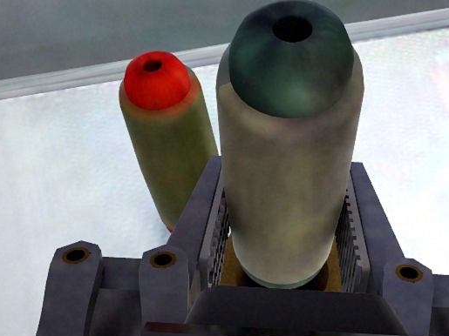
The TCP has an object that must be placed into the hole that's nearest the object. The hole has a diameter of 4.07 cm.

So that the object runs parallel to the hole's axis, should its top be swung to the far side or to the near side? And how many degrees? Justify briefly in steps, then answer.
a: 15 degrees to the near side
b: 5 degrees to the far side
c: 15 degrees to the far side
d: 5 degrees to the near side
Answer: Lower end at (281, 245)
50 mm back along its center line: (284, 186)
If it were straight, that would be at (283, 175)
The difference has a component of 11.1 px to the near side
At about 2.59 px/mm, that's 11.1 / 2.59 = 4.3 mm
Its top leans asin(4.3 / 50) = 5° that way, so its lower end points to the far side
So: b
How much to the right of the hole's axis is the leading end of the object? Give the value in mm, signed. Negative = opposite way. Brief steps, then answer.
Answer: Lower end at (281, 245), hole at (281, 270)
Gap along the axis ≈ 15.9 mm
Pushed straight in, it lands at (281, 261)
Its miss has a component of 0.4 px left
Scale that way ≈ 2.29 px/mm
Offset = 0.4 / 2.29 = 0.2 mm
So: -0.2
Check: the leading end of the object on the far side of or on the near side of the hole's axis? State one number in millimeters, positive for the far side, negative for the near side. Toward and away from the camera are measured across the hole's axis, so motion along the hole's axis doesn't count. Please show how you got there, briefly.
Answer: Lower end at (281, 245), hole at (281, 270)
Gap along the axis ≈ 15.9 mm
Pushed straight in, it lands at (281, 261)
Its miss has a component of 8.7 px to the far side
Scale that way ≈ 2.1 px/mm
Offset = 8.7 / 2.1 = 4.1 mm
So: 4.1
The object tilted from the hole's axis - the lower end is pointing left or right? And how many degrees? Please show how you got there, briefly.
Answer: Lower end at (281, 245)
50 mm back along its center line: (284, 186)
If it were straight, that would be at (283, 175)
The difference has a component of 1.7 px right
At about 3.14 px/mm, that's 1.7 / 3.14 = 0.5 mm
Its top leans asin(0.5 / 50) = 1° that way, so its lower end points left
So: 1 degree left
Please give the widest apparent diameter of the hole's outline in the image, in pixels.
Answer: 94
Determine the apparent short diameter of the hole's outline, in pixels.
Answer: 86
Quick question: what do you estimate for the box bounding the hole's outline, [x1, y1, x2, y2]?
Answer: [234, 229, 328, 316]
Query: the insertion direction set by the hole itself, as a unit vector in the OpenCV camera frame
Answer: [0.03, 0.52, 0.86]
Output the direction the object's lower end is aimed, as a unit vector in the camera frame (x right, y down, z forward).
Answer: [0.02, 0.44, 0.90]
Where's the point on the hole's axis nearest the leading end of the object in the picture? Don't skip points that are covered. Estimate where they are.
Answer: (281, 254)
